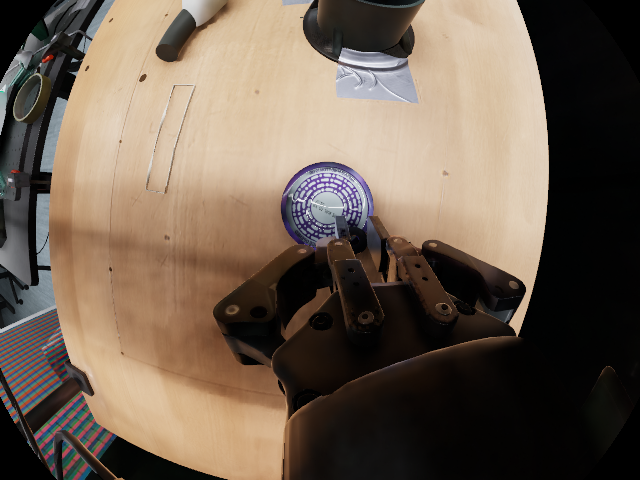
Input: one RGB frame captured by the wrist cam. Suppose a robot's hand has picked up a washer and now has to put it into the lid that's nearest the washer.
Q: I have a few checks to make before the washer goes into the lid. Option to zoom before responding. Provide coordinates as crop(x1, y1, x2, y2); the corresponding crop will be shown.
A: crop(240, 140, 470, 370)
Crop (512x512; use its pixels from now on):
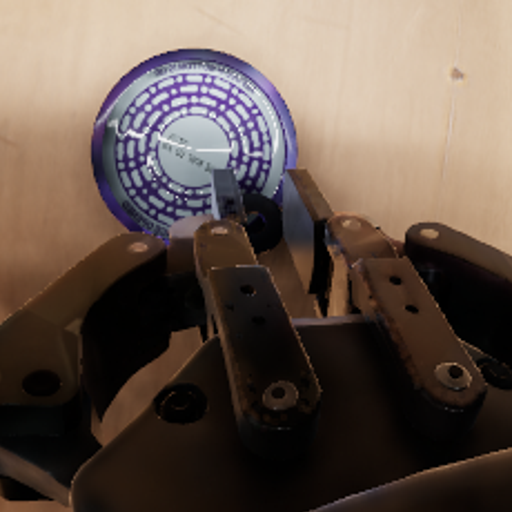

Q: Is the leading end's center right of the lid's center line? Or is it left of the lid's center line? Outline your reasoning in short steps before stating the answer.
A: Leading end at [253, 224], lid at [195, 151]
Gap along the axis ≈ 5.0 mm
Pushed straight in, it lands at [251, 222]
Its miss has a component of 56.7 px right
Scale that way ≈ 3.09 px/mm
Offset = 56.7 / 3.09 = 18.3 mm
=> right

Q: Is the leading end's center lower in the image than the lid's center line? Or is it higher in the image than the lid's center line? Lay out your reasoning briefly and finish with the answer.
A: Leading end at [253, 224], lid at [195, 151]
Gap along the axis ≈ 5.0 mm
Pushed straight in, it lands at [251, 222]
Its miss has a component of 71.5 px down in the image
Scale that way ≈ 3.11 px/mm
Offset = 71.5 / 3.11 = 23.0 mm
=> lower

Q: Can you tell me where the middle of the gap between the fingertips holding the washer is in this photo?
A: [254, 199]

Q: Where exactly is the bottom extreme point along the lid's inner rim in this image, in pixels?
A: [194, 243]

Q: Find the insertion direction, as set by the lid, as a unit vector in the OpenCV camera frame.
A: [-0.02, -0.12, 0.99]

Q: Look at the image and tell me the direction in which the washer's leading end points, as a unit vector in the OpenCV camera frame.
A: [0.00, 0.31, 0.95]

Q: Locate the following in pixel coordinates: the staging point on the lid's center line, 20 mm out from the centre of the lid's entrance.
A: [198, 150]

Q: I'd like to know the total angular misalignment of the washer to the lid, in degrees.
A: 25 degrees
